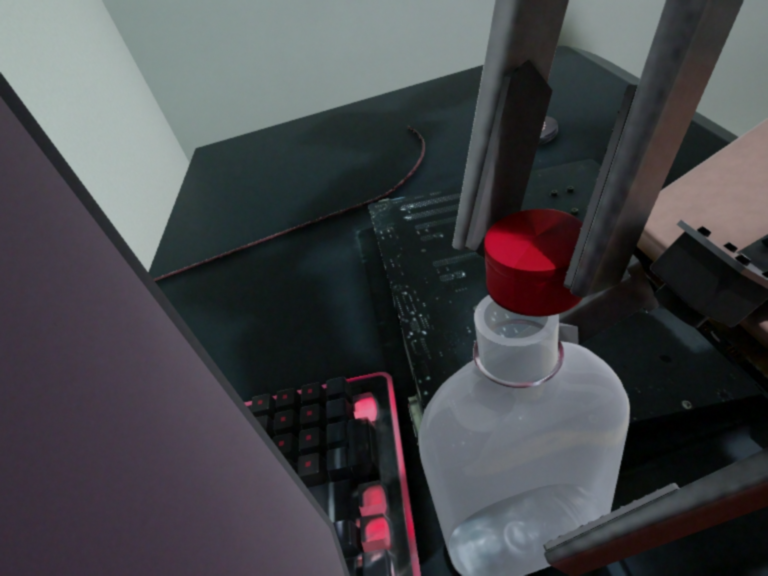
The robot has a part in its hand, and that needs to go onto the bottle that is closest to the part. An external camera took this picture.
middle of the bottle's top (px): [515, 315]
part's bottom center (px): [535, 281]
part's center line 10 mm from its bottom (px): [535, 257]
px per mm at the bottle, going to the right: 3.4
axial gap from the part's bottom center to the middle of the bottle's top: 3 mm
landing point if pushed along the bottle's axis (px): [535, 289]
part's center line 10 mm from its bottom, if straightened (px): [535, 256]
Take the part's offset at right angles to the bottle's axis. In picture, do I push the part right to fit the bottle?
No
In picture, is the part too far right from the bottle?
Yes
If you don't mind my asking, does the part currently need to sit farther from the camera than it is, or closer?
closer
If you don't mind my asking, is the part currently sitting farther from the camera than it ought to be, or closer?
farther
